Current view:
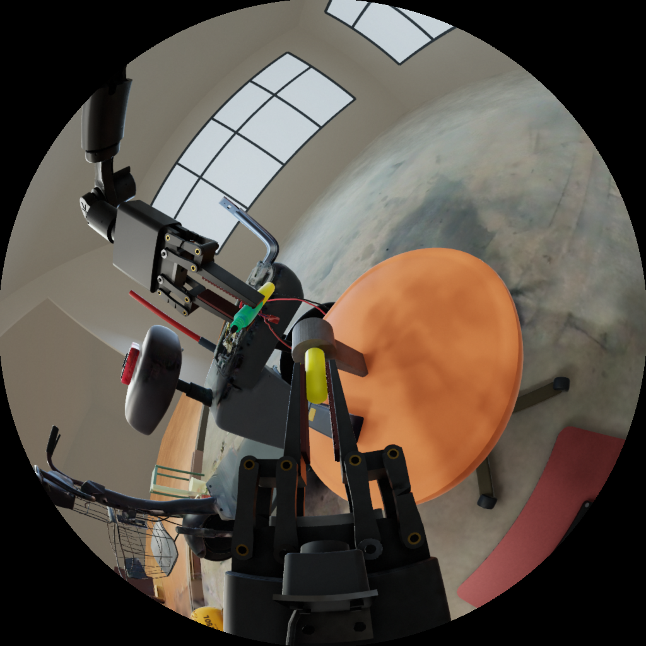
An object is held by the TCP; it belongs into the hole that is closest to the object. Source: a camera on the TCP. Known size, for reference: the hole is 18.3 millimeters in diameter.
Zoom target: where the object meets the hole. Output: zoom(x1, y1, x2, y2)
zoom(260, 320, 360, 420)
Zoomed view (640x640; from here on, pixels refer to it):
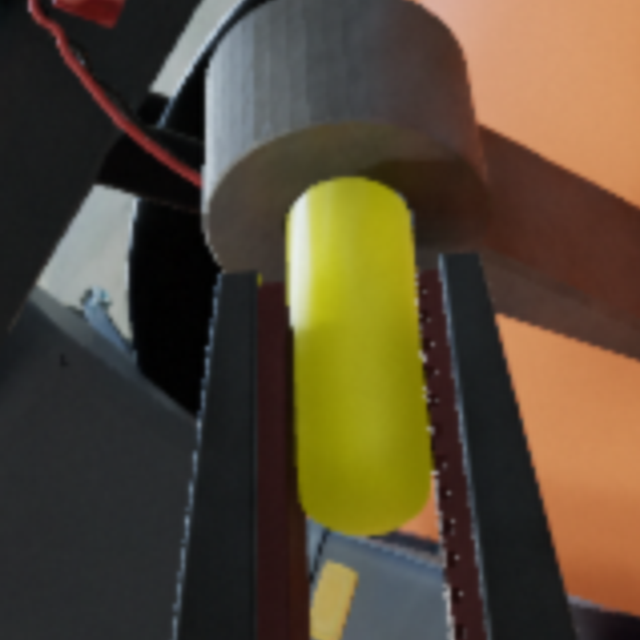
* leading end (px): (349, 222)
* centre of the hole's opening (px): (348, 225)
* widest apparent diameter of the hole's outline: 131 px
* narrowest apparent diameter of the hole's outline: 88 px
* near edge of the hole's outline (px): (344, 179)
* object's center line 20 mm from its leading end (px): (354, 326)
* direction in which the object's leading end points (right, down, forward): [-0.07, -0.54, 0.84]
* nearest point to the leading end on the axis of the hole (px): (350, 246)
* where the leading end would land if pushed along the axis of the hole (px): (347, 201)

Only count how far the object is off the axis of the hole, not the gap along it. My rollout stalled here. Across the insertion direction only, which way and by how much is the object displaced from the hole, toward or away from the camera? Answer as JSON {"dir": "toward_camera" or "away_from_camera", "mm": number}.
{"dir": "toward_camera", "mm": 5}

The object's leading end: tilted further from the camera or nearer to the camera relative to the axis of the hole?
further

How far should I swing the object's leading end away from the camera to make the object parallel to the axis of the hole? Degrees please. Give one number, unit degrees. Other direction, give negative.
-6
